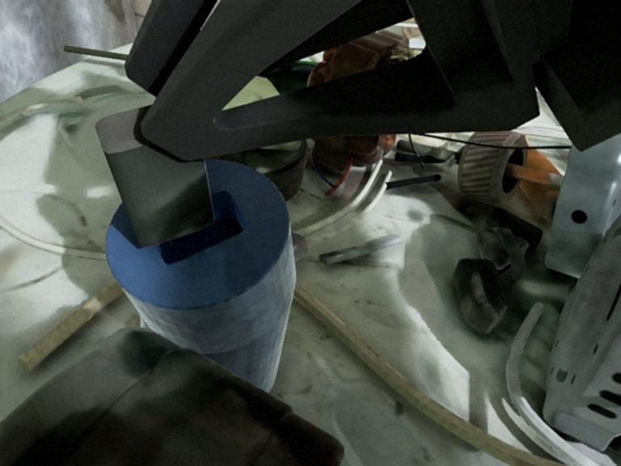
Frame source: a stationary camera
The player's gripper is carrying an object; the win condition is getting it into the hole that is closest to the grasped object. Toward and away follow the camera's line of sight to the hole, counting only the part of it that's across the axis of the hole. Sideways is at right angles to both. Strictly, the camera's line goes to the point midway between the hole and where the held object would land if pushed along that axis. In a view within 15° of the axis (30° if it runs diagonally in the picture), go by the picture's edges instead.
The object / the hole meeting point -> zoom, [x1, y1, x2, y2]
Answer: [70, 130, 300, 360]
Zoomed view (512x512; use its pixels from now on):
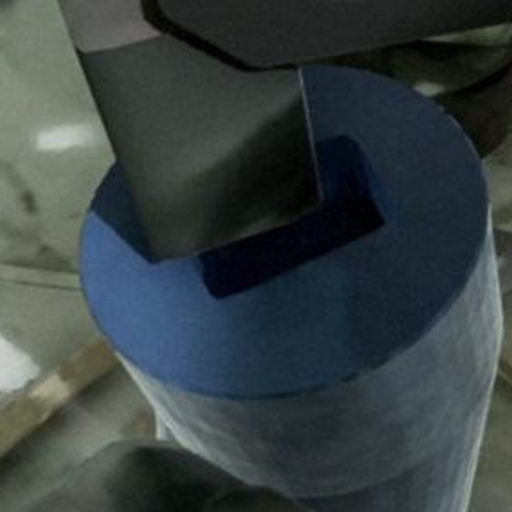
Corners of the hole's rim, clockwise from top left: [165, 209], [349, 128], [404, 216], [211, 306]
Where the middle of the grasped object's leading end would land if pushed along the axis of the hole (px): [234, 216]
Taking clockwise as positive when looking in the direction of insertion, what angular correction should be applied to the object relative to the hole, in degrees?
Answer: -3°
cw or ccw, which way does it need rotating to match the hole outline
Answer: ccw
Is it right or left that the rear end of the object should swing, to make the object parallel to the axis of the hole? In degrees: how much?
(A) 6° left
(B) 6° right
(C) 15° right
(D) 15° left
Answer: A
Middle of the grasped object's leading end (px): [230, 207]
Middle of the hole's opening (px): [283, 212]
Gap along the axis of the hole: 1.9 mm
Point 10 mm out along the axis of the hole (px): [265, 165]
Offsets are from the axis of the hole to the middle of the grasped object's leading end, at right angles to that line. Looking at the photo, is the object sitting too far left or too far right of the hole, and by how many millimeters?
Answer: Too far left, 6.0 mm
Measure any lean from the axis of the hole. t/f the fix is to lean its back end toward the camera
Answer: true
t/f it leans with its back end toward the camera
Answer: false
